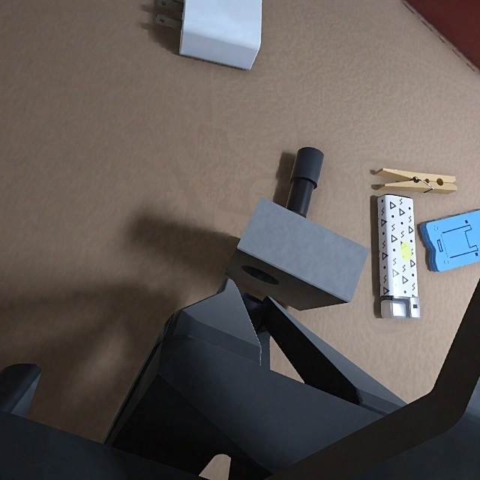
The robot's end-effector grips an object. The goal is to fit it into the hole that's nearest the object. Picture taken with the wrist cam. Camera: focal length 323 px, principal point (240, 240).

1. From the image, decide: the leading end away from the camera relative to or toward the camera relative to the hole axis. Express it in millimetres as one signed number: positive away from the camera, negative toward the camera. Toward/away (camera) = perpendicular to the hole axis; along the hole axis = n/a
-9.9

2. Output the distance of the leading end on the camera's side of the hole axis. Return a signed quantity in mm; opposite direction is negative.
9.9

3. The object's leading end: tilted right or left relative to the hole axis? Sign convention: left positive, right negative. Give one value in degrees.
0

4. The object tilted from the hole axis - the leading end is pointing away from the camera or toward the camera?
Toward

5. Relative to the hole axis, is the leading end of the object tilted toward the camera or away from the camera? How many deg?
16° toward

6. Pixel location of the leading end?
(248, 296)

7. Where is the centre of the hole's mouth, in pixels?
(259, 275)

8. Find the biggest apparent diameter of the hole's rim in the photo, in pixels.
42

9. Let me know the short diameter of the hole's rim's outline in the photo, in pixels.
9

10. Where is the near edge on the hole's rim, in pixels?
(261, 270)

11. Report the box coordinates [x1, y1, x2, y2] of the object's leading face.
[229, 287, 267, 306]

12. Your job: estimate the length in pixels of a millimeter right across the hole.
2.2

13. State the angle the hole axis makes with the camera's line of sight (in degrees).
77

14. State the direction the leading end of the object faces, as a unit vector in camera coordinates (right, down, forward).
[0.42, -0.91, 0.02]

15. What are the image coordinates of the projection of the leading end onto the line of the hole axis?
(248, 300)

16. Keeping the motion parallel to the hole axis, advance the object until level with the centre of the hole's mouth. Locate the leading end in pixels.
(260, 270)
